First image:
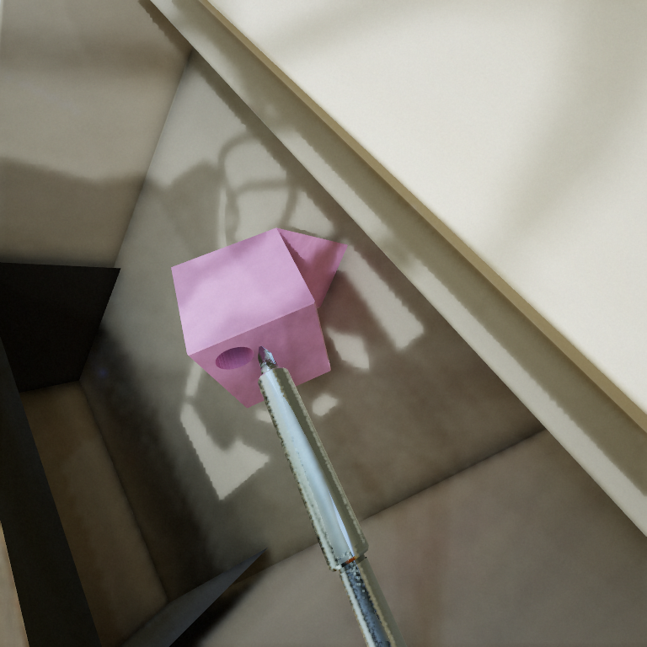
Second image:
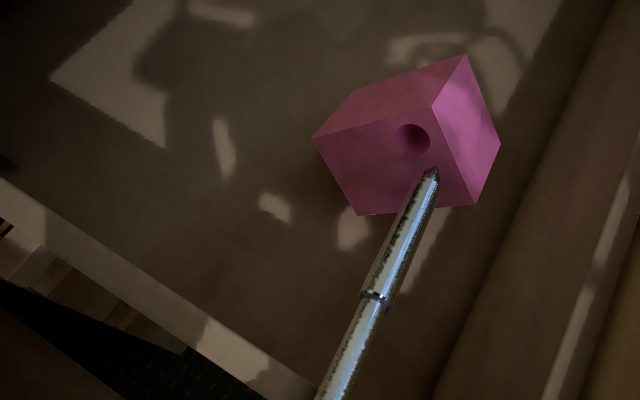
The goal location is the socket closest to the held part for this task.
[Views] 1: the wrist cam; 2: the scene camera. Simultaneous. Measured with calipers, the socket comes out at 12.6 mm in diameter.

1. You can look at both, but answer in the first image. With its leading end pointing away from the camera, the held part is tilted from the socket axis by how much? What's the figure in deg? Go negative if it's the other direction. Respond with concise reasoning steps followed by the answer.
If it were straight, the held part would be seen about 57° from end-on
It's seen about 56° from end-on
Its rear end leans 57 - 56 = 1° toward the camera, so its leading end points away from the camera
=> 1

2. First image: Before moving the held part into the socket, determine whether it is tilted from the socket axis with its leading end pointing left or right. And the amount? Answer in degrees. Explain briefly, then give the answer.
Leading end at [260, 347]
50 mm back along its center line: [333, 520]
If it were straight, that would be at [323, 525]
The difference has a component of 11.5 px right
At about 4.64 px/mm, that's 11.5 / 4.64 = 2.5 mm
Its rear end leans asin(2.5 / 50) = 3° that way, so its leading end points left
=> 3° left

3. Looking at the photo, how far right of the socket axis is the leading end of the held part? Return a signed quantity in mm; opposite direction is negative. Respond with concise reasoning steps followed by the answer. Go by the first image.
Leading end at [260, 347], socket at [235, 358]
Gap along the axis ≈ 3.9 mm
Pushed straight in, it lands at [257, 337]
Its miss has a component of 27.3 px right
Scale that way ≈ 3.2 px/mm
Offset = 27.3 / 3.2 = 8.5 mm
=> 8.5

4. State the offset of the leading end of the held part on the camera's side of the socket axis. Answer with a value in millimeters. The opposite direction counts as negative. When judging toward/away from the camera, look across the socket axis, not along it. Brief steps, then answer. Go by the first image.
The first image: leading end at [260, 347], socket at [235, 358]
The second image: leading end at [436, 166], socket at [412, 139]
Let g be the gap along the axis, d the offset away from the first image's camera, and s the offset to the right in the first image
s ≈ 8.5 mm
In the first image it looks -1.2 mm out along the axis: 0.85 g + 0.53 d - 0.03 s = -1.2
In the second image it looks 11.7 mm across the axis (right is positive): -0.75 d + 0.66 s = 11.7
Solving: g = 4.0 mm, d = -8.1 mm
=> 8.1

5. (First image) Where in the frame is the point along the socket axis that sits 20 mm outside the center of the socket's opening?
[250, 413]

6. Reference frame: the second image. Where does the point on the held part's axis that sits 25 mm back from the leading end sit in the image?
[413, 216]

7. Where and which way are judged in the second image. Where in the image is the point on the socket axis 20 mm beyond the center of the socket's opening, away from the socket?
[390, 174]

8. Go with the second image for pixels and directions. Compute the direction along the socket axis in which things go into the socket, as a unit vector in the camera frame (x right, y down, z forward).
[0.47, -0.63, 0.62]

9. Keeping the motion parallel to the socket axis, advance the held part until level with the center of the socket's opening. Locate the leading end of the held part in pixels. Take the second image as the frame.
[440, 159]

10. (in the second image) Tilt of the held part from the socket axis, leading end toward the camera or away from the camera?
Toward

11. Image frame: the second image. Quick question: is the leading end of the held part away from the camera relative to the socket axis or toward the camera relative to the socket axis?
Away
